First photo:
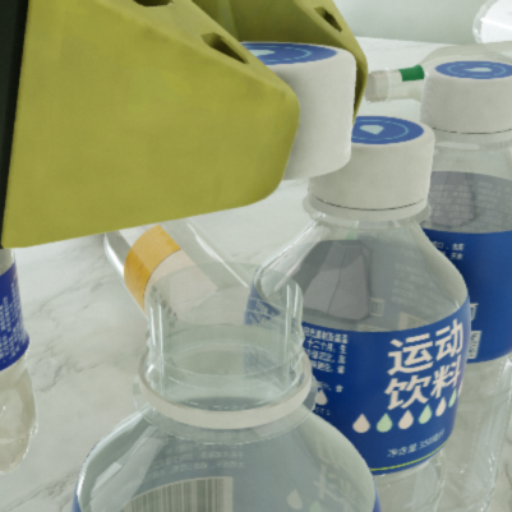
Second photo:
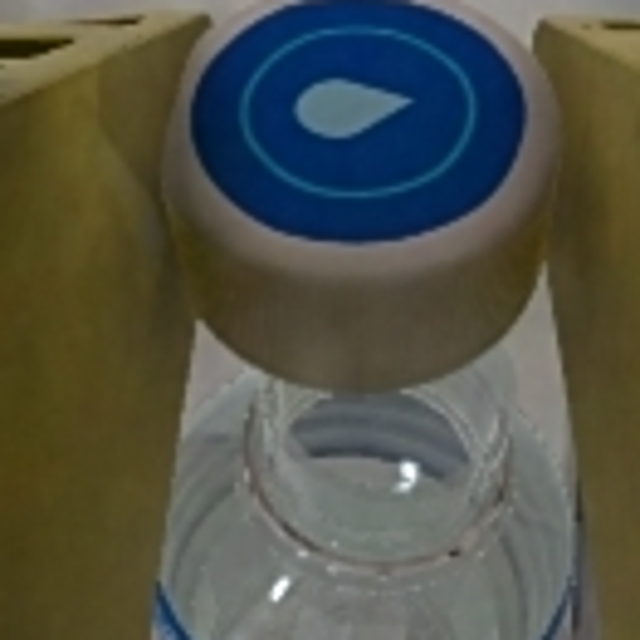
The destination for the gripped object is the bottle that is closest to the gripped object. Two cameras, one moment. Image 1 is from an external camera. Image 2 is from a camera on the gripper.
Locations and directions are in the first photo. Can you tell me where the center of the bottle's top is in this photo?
(224, 294)

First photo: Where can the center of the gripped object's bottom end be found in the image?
(249, 155)

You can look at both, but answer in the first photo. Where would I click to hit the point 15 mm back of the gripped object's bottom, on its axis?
(253, 54)

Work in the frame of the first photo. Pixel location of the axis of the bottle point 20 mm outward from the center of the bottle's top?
(224, 179)

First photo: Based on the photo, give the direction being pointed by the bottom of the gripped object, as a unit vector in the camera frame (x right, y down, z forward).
[0.02, 0.88, 0.47]

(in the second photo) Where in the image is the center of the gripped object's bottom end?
(359, 230)

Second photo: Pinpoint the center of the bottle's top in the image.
(391, 384)

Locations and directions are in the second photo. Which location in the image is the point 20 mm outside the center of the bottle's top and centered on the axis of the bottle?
(412, 272)

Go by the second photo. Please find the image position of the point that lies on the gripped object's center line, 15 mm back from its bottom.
(357, 107)

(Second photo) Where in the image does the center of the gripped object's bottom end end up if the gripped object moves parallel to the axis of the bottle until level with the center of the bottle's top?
(345, 363)

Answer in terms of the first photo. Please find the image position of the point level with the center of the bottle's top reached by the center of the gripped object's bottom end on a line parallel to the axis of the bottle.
(247, 285)

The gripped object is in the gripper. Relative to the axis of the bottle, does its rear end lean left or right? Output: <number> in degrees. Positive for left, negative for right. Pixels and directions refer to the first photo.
-1

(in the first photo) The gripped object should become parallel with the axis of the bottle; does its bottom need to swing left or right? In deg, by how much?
right, 1°

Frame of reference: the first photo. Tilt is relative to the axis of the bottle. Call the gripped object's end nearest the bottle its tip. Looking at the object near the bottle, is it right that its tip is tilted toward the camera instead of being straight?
Yes

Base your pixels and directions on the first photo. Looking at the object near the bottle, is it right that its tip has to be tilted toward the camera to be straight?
No

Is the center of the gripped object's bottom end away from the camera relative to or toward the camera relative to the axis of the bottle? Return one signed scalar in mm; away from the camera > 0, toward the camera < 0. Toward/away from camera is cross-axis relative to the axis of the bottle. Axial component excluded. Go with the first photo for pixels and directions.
+3.4

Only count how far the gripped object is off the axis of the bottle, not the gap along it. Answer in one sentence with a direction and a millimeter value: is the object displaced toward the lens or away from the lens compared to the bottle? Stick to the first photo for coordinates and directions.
It is displaced 3.4 mm away from the lens.

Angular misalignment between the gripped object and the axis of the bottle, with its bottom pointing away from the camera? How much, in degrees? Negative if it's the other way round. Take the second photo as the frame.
+1

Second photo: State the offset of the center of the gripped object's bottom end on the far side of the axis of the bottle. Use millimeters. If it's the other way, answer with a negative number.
+1.6

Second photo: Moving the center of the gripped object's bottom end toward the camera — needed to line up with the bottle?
yes
